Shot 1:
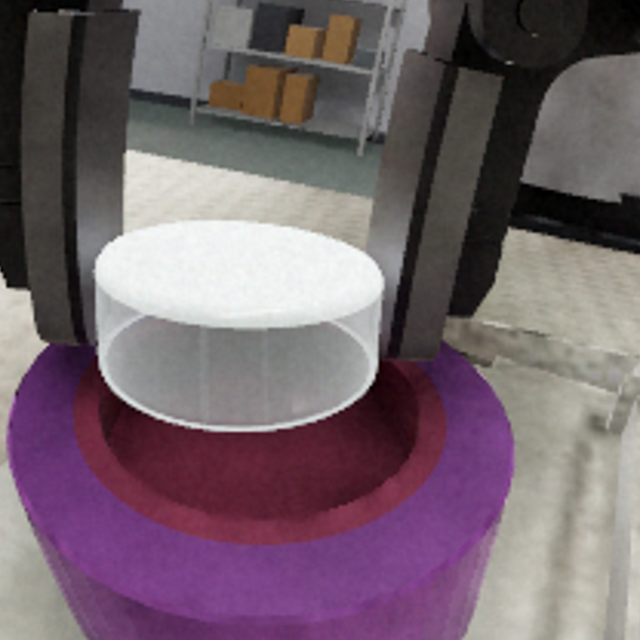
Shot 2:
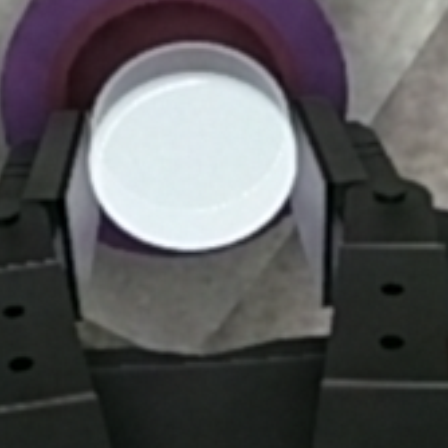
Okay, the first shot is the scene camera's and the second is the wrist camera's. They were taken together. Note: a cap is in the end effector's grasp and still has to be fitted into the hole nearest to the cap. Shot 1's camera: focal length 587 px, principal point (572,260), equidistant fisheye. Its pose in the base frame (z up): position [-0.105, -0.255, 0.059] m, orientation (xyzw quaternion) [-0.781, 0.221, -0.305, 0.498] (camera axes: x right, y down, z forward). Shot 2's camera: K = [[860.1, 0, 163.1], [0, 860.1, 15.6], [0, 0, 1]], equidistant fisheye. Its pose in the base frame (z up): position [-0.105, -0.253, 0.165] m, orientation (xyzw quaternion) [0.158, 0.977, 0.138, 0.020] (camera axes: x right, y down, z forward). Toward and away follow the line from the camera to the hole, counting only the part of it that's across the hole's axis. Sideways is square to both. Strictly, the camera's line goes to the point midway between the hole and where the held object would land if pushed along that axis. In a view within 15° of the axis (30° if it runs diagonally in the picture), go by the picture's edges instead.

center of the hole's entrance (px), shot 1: (259,394)
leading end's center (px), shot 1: (237,352)
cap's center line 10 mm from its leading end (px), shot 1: (238,279)
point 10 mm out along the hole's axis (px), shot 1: (259,327)
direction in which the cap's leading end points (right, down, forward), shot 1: [-0.20, 0.95, 0.23]
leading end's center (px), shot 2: (190,132)
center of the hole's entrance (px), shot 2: (174,108)
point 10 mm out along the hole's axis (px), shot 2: (175,129)
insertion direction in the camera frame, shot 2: [0.00, -0.28, 0.96]
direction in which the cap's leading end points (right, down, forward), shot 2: [-0.01, -0.38, 0.92]
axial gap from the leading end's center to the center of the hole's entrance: 4 mm
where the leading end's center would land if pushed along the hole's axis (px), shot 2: (190,123)
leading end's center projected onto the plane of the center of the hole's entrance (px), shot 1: (238,379)

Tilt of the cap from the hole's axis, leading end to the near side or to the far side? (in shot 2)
near side

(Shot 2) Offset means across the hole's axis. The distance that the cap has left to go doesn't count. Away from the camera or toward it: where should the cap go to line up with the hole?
Toward it

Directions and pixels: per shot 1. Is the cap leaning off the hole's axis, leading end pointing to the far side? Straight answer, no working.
no

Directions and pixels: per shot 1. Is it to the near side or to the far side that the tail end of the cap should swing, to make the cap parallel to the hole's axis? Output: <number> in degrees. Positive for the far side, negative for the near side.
-6
